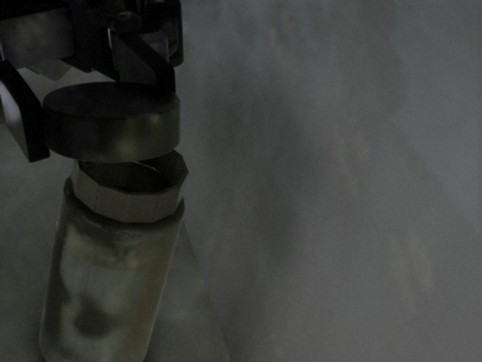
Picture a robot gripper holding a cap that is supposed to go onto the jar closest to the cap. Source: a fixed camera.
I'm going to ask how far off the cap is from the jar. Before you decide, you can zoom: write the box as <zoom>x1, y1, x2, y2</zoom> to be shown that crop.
<zoom>0, 0, 280, 280</zoom>
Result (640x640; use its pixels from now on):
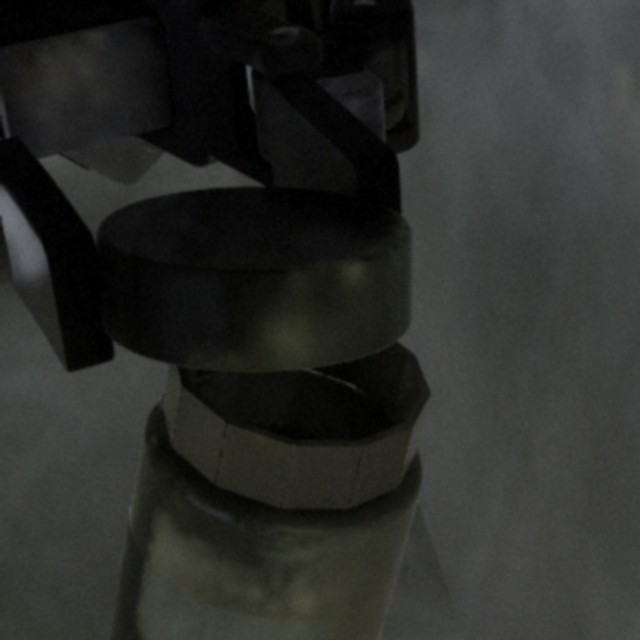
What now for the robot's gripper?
Tilt the cap's top 11.4° right and 12.2° closer to the camera, pivoting on its bottom. Move the cap 0.77 cm right and 0.14 cm farther from the camera. Then guide it straight on.
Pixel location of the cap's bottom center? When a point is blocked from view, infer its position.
(259, 320)
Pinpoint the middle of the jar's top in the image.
(303, 369)
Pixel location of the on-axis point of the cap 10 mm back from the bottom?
(257, 254)
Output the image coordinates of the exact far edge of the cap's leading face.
(276, 273)
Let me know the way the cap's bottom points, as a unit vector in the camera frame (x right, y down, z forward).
[-0.04, 0.93, 0.38]
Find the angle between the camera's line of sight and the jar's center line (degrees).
56.6°
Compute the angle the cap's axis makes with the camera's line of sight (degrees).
70.7°
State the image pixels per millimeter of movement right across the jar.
6.8
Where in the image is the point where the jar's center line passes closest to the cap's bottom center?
(312, 326)
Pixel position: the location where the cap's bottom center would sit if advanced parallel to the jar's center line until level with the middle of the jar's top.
(250, 364)
